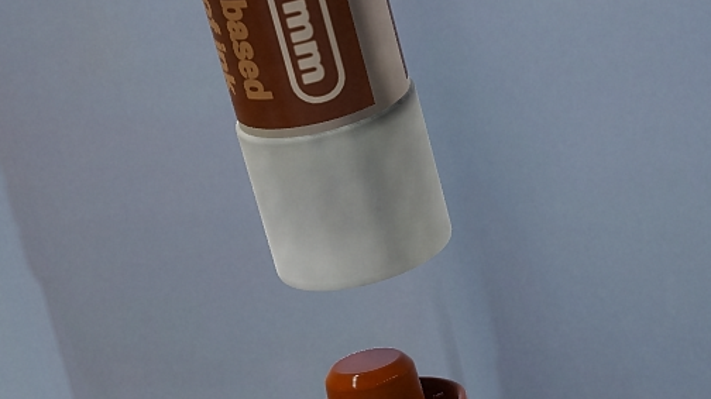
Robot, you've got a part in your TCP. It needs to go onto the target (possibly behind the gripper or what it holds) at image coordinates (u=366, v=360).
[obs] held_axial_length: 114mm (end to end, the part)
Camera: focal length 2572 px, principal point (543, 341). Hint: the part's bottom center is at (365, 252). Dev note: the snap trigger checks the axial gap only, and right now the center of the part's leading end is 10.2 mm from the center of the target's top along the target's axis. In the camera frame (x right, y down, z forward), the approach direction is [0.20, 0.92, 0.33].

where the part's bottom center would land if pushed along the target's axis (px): (388, 346)
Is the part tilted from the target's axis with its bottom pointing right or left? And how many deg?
right, 2°
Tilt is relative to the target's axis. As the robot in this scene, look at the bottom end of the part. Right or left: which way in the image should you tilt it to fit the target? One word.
left
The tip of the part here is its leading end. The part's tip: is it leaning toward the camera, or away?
away
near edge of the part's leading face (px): (373, 285)
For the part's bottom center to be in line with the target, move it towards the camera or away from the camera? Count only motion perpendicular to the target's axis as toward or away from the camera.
towards
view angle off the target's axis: 71°
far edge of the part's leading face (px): (357, 221)
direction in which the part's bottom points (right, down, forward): [0.22, 0.89, 0.41]
